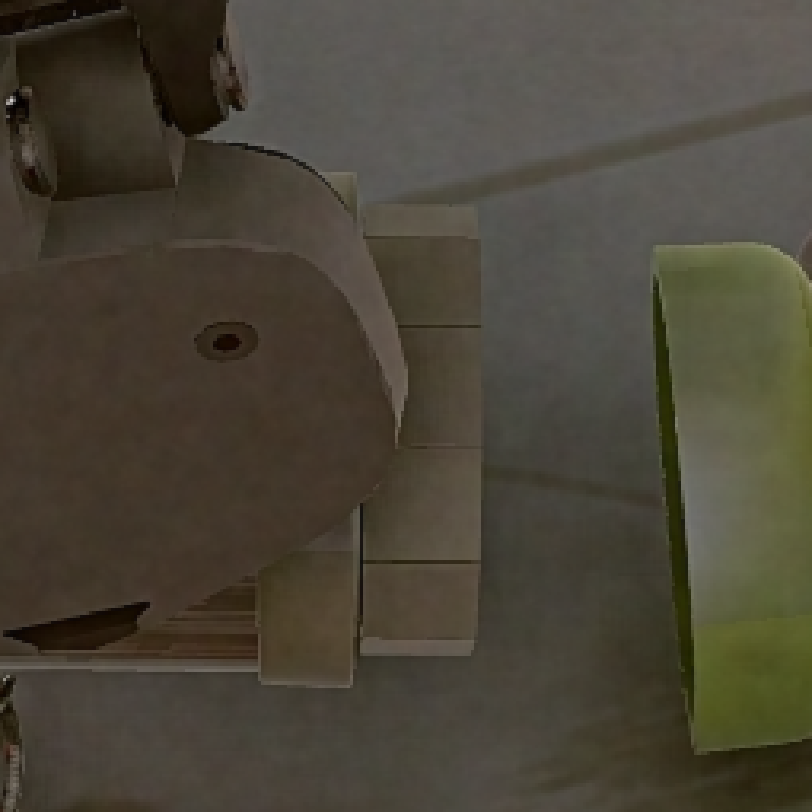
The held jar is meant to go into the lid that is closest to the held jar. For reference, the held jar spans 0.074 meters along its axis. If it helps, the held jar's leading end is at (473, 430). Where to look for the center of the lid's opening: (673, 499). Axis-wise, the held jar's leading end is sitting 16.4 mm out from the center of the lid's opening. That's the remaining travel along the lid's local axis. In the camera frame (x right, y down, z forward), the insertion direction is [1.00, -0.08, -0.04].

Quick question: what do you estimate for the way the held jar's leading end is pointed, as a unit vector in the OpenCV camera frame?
[1.00, 0.01, 0.00]

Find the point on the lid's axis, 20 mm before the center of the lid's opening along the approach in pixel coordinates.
(439, 517)

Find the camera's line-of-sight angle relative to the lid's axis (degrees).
87.8

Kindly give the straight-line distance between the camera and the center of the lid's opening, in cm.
34.0 cm

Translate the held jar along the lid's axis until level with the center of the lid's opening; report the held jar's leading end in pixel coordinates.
(671, 415)

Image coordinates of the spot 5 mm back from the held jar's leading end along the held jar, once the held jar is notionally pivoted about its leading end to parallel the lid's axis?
(413, 435)

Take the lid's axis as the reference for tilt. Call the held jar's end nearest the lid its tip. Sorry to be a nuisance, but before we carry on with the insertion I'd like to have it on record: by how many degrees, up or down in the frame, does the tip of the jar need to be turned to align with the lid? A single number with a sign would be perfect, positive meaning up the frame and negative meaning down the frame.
+4.9°

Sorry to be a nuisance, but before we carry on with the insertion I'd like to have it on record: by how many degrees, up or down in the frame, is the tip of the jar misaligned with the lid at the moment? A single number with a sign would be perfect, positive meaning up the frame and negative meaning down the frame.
-4.9°

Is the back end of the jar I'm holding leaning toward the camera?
Yes.

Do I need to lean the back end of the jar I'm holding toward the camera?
No.

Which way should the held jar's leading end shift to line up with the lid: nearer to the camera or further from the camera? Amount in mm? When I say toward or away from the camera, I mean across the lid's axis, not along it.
Can't tell exactly from this view: probably between 1.0 mm nearer and 28.0 mm further. I'd look again from closer, or from another side.

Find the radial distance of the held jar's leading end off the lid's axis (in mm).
12.1
